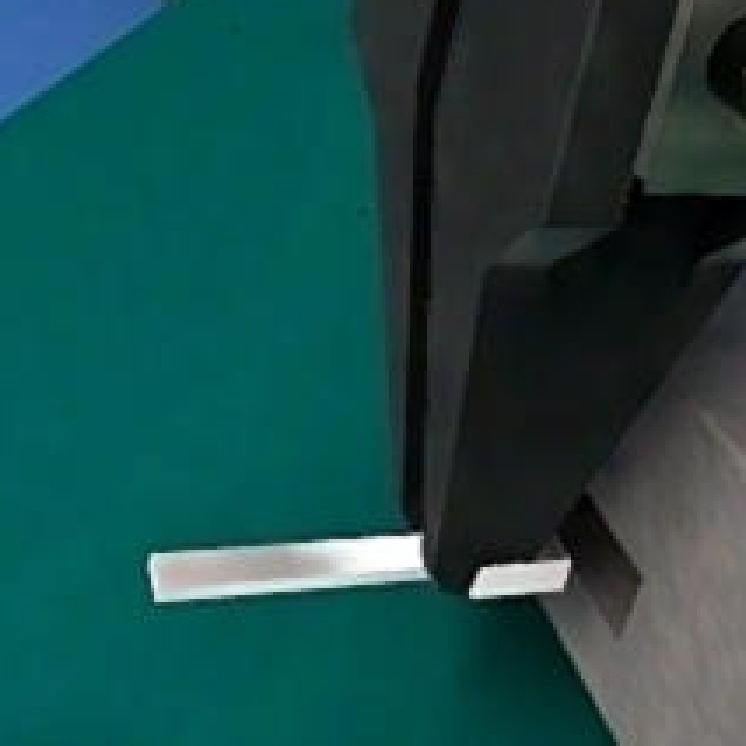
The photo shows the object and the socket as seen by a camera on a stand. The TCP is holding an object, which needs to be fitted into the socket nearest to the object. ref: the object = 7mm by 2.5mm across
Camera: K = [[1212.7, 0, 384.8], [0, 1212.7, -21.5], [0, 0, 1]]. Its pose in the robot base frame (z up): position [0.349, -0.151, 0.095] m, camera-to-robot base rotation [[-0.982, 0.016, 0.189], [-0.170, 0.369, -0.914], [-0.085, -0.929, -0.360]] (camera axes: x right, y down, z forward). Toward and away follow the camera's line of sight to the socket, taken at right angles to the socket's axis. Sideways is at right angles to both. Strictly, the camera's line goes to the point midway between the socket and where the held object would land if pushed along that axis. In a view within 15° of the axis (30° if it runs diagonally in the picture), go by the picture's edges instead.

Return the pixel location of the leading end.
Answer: [545, 538]
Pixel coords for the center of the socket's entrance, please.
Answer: [597, 556]
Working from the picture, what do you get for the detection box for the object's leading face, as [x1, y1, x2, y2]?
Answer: [520, 490, 571, 589]
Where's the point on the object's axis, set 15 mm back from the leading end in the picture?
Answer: [348, 553]
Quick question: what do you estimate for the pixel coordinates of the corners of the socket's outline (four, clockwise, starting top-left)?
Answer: [577, 477], [643, 578], [618, 643], [556, 537]
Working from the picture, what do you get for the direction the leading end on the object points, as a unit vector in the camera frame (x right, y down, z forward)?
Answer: [0.93, 0.10, 0.36]
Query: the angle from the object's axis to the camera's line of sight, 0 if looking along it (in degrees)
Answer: 62
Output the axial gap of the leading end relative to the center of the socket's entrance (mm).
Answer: 5.1
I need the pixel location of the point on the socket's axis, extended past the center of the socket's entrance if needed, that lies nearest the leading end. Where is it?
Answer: [536, 559]
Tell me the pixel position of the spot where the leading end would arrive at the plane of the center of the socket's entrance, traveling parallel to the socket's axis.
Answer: [605, 536]
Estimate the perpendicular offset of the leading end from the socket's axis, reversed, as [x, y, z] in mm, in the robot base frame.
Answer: [0.7, 0.2, -1.8]
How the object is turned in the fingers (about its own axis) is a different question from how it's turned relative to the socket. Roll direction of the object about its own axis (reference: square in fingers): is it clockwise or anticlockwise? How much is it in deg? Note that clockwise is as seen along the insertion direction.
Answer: 0 deg
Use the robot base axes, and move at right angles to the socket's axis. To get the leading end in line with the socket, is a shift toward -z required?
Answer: yes
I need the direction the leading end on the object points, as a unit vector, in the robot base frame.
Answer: [-0.84, -0.45, -0.30]
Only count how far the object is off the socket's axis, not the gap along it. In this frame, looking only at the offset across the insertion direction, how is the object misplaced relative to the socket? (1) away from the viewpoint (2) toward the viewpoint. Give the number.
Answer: 2
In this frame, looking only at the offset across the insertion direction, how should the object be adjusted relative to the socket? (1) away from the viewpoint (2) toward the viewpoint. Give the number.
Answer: 1
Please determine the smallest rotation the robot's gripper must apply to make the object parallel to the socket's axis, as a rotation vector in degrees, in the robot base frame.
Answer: [1, -2, 0]
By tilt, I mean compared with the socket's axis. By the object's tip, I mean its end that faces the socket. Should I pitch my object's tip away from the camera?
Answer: Yes.
